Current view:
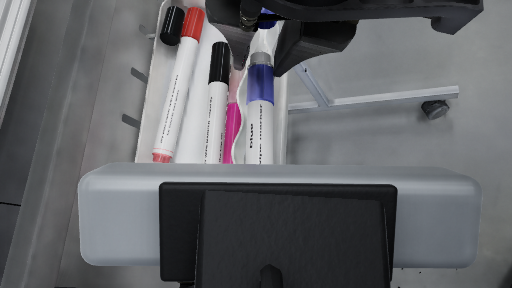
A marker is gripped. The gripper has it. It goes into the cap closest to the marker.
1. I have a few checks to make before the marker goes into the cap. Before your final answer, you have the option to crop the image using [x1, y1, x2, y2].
[200, 0, 360, 160]
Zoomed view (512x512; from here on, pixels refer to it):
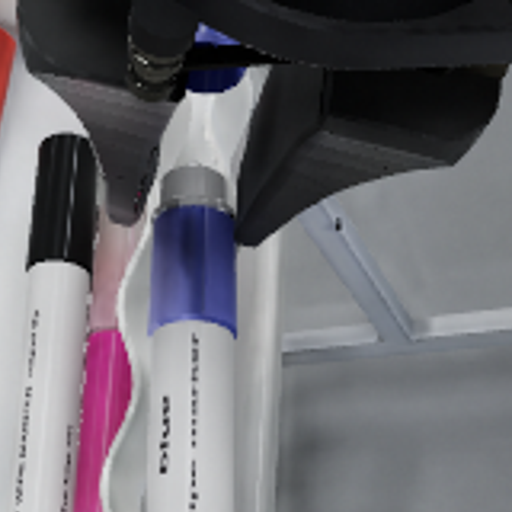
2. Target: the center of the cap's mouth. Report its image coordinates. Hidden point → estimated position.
(204, 68)
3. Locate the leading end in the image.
(193, 162)
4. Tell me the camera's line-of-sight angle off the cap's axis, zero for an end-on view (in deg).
47°
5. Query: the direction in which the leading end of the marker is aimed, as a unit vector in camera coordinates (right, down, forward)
[0.02, -0.95, 0.30]
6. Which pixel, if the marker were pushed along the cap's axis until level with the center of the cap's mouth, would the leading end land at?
(203, 79)
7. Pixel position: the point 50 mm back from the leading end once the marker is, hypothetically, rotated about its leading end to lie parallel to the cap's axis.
(169, 376)
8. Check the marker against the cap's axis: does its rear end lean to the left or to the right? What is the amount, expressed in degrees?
Right, 5°
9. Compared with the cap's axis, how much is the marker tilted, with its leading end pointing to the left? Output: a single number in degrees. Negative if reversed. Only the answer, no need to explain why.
5
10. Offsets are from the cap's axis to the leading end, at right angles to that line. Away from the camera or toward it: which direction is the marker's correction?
Toward the camera.
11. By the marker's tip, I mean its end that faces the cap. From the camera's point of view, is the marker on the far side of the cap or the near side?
The far side
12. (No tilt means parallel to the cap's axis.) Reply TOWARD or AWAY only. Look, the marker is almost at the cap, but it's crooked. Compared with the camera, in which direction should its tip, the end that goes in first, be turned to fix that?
AWAY
